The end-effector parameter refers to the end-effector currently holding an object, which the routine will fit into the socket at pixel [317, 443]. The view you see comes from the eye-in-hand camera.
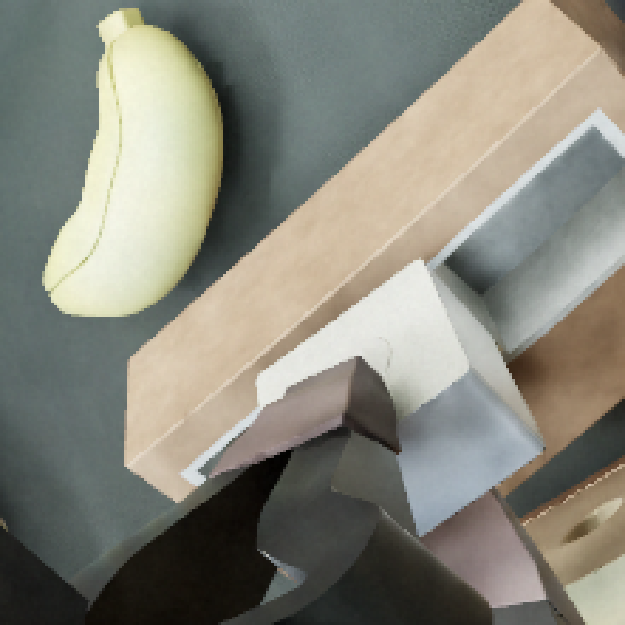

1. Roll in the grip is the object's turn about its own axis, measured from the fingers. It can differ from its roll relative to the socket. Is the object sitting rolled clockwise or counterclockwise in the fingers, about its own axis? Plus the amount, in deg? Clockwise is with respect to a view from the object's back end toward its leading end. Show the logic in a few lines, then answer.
Across its leading end, its midline runs from [292, 412] to [455, 294]
Square in the fingers, that would run from [291, 411] to [456, 295]
So it's rolled about 1° counterclockwise
Answer: 1 deg counterclockwise
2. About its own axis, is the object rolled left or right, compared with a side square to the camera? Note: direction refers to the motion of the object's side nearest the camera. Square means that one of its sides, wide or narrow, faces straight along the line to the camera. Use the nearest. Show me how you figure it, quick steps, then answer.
Across its leading end, its midline runs from [292, 412] to [455, 294]
Square to the camera, that would run from [273, 383] to [472, 324]
So it's rolled about 23° left
Answer: left
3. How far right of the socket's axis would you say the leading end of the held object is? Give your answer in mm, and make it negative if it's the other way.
13.9
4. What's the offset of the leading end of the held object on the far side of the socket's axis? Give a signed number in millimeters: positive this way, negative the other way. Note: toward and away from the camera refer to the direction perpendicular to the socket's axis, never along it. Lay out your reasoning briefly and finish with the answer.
Leading end at [373, 355], socket at [317, 443]
Gap along the axis ≈ 2.7 mm
Pushed straight in, it lands at [370, 347]
Its miss has a component of 81.8 px toward the camera
Scale that way ≈ 4.3 px/mm
Offset = 81.8 / 4.3 = 19.0 mm
Answer: -19.0
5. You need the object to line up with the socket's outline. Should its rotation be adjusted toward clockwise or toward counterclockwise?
It should be adjusted toward counterclockwise.
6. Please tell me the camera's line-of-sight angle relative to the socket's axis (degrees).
38
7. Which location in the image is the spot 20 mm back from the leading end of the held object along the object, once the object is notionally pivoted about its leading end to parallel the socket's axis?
[392, 418]
